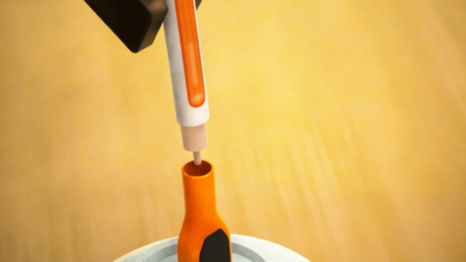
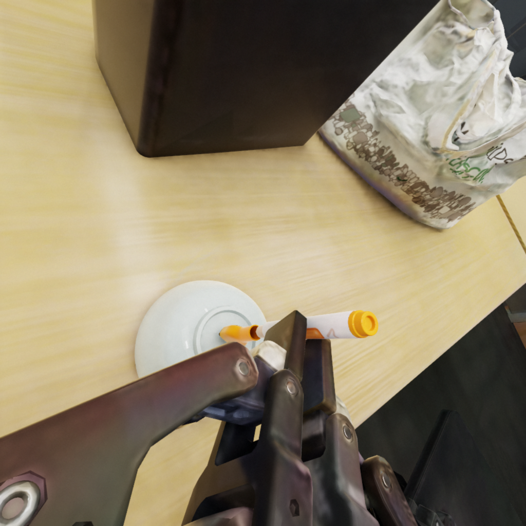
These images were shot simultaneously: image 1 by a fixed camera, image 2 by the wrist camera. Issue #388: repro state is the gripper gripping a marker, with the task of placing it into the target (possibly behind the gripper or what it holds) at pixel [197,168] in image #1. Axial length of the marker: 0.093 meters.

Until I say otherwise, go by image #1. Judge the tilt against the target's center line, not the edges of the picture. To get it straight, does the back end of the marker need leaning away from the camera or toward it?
Toward the camera
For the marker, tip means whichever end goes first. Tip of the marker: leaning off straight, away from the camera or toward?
Toward
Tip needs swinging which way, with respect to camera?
Away from the camera.
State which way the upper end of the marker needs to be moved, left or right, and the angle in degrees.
Right, 3 degrees
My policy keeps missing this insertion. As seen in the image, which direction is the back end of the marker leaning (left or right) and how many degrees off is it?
Left, 3 degrees
